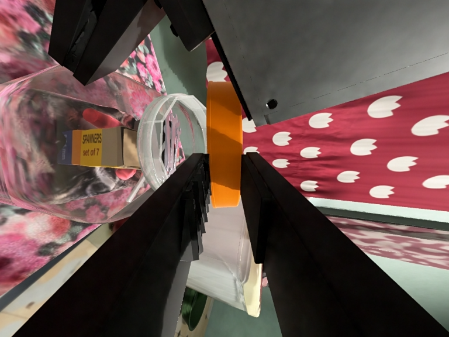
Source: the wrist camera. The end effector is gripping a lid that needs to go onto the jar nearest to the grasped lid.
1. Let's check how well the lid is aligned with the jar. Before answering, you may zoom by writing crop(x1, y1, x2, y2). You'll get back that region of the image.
crop(80, 50, 290, 260)
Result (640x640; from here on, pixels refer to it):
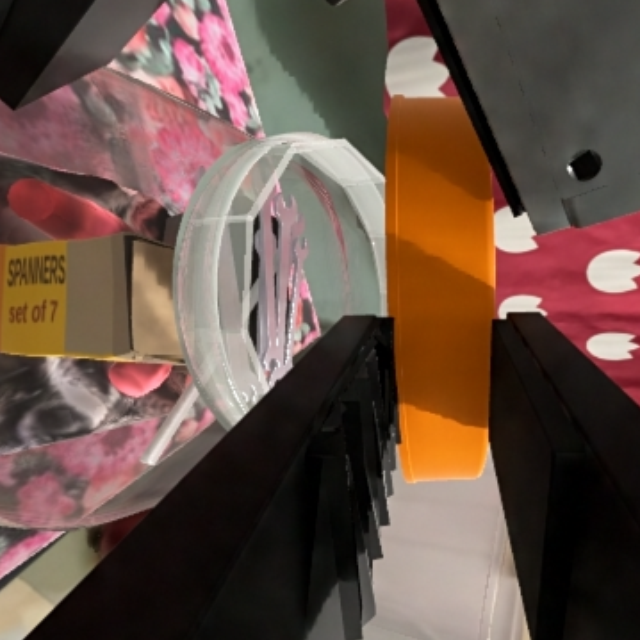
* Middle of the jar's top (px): (359, 305)
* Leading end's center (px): (407, 302)
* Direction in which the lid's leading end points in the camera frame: [-1.00, 0.02, -0.01]
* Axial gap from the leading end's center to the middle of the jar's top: 19.6 mm
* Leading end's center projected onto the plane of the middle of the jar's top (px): (355, 302)
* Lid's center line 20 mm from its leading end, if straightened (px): (466, 302)
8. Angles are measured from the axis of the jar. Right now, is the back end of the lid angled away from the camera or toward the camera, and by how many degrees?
Away from the camera, 20 degrees
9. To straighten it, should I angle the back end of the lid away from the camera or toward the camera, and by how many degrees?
Toward the camera, 20 degrees
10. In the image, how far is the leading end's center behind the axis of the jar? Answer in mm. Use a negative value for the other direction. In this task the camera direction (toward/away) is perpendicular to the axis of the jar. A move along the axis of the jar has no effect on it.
-2.3
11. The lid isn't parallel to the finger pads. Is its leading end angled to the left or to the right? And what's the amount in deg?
Left, 89°
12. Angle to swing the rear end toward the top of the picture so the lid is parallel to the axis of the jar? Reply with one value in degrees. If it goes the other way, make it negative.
-1
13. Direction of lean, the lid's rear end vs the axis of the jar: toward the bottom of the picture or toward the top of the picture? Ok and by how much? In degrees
Up, 1°
